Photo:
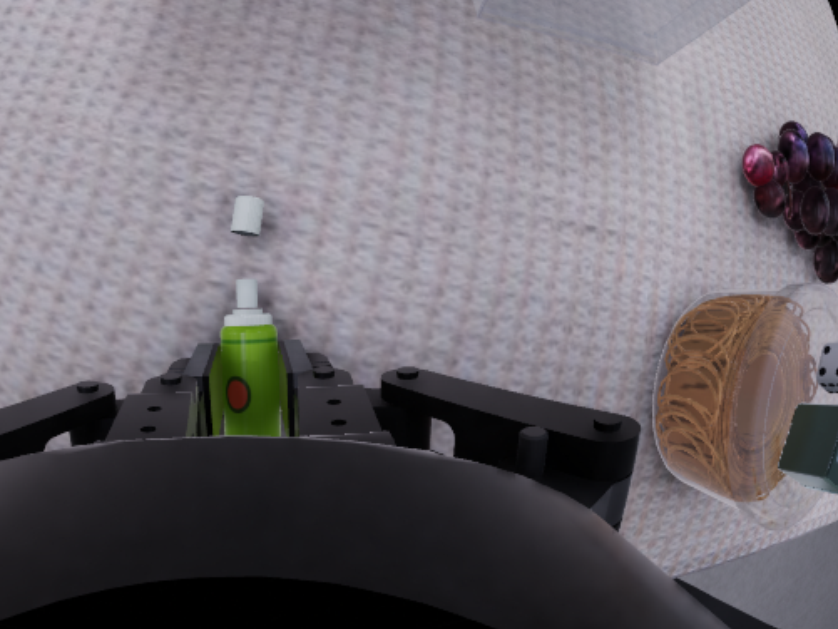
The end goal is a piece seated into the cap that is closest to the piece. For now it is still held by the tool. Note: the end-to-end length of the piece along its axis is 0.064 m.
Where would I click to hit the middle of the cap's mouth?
[245, 233]
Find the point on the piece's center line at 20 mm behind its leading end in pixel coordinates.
[249, 343]
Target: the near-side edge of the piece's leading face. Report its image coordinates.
[246, 278]
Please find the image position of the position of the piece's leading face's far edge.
[246, 280]
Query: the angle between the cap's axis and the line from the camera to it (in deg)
81
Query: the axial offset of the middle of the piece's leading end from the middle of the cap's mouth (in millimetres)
14
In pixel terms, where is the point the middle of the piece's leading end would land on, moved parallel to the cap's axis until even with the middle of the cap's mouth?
[253, 234]
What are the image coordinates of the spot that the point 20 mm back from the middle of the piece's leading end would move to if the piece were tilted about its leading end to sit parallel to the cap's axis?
[237, 342]
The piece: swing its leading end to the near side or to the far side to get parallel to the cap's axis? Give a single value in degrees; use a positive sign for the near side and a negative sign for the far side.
-1
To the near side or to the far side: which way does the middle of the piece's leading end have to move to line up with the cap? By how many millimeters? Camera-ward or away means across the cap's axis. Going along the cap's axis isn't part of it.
Can't tell exactly from this view: probably between 6 mm to the near side and 8 mm to the far side. A closer look or another angle would help.
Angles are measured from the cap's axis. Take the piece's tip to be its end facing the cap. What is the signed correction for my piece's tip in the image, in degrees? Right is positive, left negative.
11°
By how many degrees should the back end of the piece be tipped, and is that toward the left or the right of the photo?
11°, toward the left.
